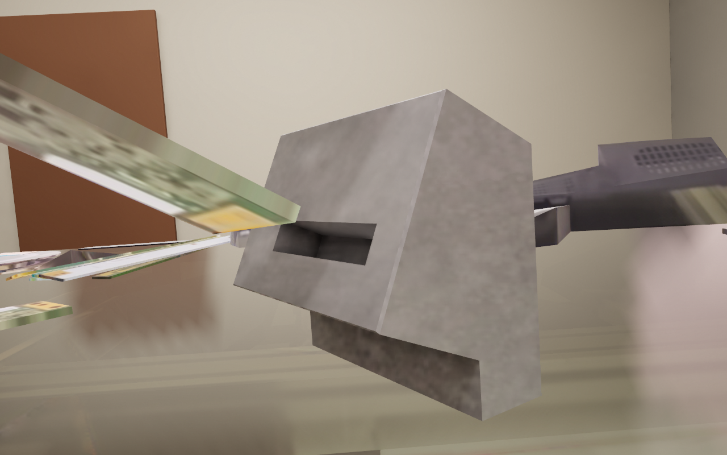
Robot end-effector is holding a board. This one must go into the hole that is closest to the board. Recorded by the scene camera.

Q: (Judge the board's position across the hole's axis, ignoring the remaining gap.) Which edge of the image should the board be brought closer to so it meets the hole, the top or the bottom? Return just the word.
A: top

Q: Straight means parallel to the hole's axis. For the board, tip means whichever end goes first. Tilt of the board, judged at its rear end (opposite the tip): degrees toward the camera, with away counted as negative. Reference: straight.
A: 1.7°

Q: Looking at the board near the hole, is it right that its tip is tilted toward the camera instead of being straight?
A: No

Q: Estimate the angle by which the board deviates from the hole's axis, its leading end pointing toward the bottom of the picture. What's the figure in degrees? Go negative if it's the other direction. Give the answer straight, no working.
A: 5.2

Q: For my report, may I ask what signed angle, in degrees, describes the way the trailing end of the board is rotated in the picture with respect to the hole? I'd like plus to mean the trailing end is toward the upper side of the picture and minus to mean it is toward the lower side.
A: +5.2°

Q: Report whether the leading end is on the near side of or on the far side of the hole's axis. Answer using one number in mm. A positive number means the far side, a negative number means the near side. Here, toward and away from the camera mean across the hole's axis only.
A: 7.5

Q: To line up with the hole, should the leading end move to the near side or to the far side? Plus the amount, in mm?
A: Near side, 7.5 mm

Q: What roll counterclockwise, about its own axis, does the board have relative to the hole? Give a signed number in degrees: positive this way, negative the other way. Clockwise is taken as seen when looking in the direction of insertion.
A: 7.4

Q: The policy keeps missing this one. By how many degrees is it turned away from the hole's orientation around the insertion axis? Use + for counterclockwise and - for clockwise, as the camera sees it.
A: 7.4°

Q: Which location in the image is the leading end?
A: (253, 222)

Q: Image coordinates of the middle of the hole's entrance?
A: (317, 239)

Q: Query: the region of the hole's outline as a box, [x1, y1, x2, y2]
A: [272, 220, 376, 265]

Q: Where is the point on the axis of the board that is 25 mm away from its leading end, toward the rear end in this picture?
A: (155, 177)

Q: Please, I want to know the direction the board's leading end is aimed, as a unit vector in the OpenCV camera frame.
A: [0.73, 0.39, 0.55]

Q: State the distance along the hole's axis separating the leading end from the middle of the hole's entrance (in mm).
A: 14.1 mm

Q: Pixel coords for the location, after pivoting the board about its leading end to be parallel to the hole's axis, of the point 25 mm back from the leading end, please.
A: (150, 186)

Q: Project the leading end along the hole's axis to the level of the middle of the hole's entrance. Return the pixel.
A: (302, 239)

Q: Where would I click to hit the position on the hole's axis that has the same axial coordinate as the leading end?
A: (266, 221)
